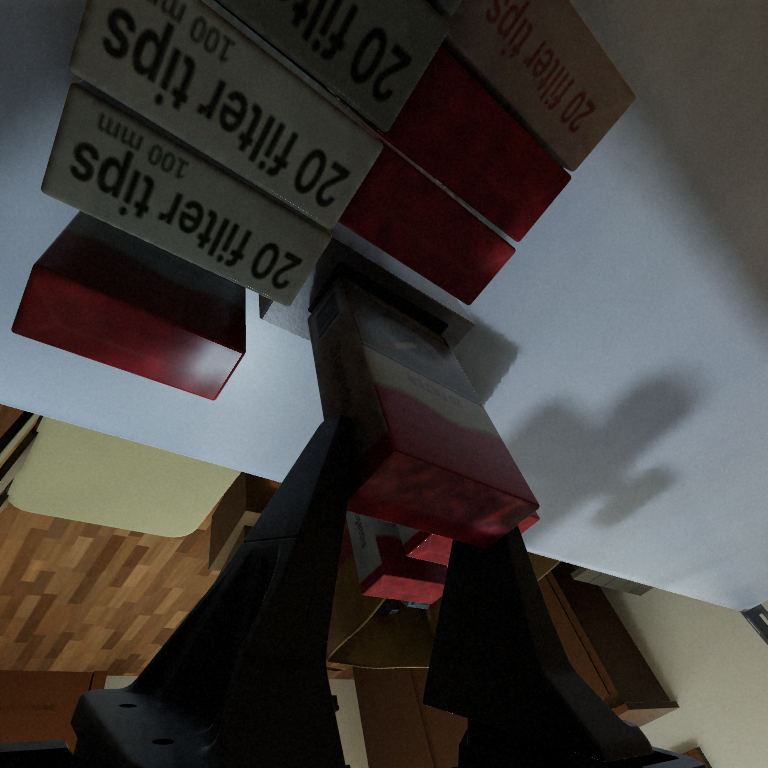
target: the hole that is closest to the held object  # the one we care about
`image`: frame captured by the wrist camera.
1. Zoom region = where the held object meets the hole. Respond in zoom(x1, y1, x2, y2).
zoom(190, 150, 630, 590)
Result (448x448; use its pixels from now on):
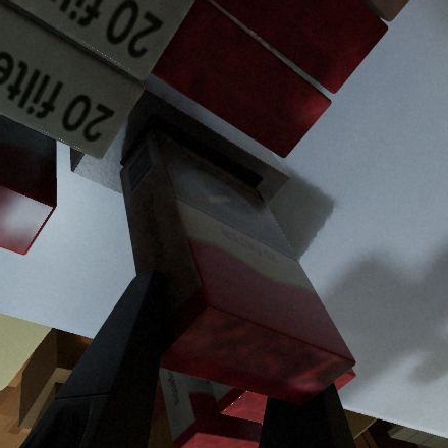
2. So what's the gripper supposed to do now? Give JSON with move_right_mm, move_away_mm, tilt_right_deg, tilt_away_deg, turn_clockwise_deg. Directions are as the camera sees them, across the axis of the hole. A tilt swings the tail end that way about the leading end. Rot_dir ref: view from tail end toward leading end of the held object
{"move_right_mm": 2.7, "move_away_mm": -2.4, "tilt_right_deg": 1, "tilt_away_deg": 0, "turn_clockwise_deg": -2}
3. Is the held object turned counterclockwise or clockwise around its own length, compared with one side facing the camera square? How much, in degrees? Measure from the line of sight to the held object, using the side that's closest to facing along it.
34 deg counterclockwise
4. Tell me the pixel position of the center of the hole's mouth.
(195, 171)
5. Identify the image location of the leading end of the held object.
(192, 182)
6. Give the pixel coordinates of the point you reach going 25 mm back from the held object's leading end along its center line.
(207, 219)
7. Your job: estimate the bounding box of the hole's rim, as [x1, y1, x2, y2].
[118, 112, 264, 218]
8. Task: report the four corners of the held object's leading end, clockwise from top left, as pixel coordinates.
(151, 125), (259, 191), (226, 228), (118, 172)
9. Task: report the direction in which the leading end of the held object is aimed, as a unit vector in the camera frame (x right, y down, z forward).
[-0.21, -0.63, 0.75]
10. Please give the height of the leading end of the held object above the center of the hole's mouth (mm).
2.8
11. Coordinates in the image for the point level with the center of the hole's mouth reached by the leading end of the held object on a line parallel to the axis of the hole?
(191, 178)
